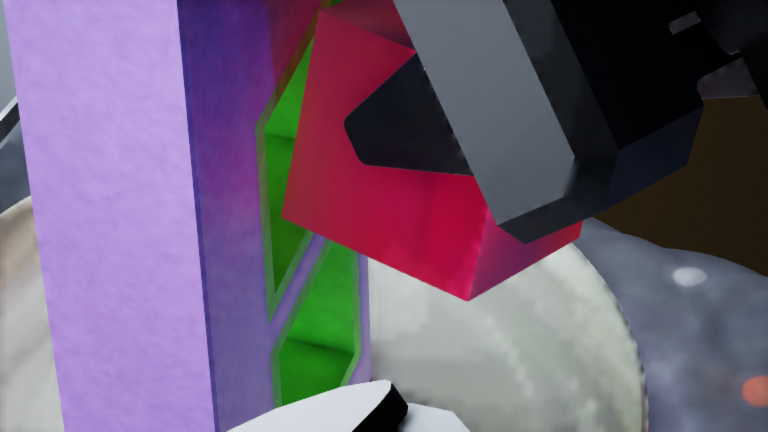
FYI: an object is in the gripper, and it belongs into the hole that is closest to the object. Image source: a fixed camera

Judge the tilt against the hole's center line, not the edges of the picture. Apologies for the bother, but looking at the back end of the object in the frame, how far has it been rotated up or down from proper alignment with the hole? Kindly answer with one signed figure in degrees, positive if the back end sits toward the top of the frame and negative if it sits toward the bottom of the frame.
-10.3°
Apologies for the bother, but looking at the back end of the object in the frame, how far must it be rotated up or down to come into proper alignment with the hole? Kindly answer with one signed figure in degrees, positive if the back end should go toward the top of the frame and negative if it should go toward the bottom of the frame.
+10.3°
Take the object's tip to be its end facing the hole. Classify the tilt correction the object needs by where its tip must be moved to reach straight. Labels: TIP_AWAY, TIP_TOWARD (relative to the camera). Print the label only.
TIP_TOWARD
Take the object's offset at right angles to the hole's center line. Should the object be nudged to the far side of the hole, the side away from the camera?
Yes
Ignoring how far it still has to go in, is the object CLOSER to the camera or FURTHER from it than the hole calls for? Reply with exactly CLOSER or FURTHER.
CLOSER
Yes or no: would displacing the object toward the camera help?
No
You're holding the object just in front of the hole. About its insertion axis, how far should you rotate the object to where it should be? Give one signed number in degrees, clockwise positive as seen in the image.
-21.9°
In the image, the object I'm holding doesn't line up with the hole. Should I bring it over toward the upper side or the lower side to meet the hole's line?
lower
